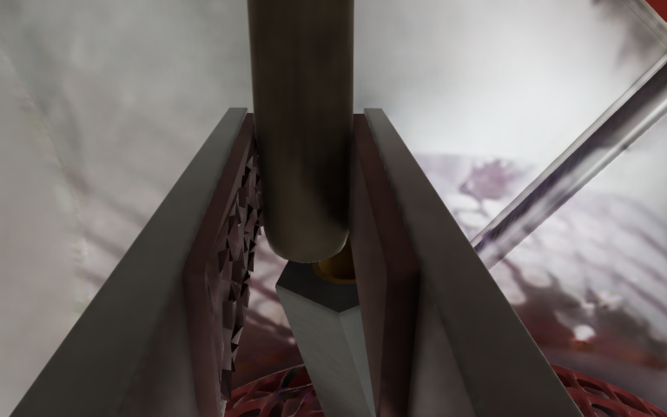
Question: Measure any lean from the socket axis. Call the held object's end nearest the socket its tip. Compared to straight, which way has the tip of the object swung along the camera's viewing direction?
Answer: Away from the camera
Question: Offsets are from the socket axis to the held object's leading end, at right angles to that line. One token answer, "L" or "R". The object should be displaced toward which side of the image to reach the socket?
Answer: R
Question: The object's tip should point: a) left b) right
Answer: b
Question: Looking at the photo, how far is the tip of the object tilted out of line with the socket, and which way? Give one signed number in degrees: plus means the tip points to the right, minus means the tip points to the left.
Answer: -14.2°
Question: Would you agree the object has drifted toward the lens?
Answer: Yes
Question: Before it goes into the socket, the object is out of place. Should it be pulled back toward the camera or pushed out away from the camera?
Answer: Pushed out
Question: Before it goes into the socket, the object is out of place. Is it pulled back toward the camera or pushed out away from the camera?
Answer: Pulled back
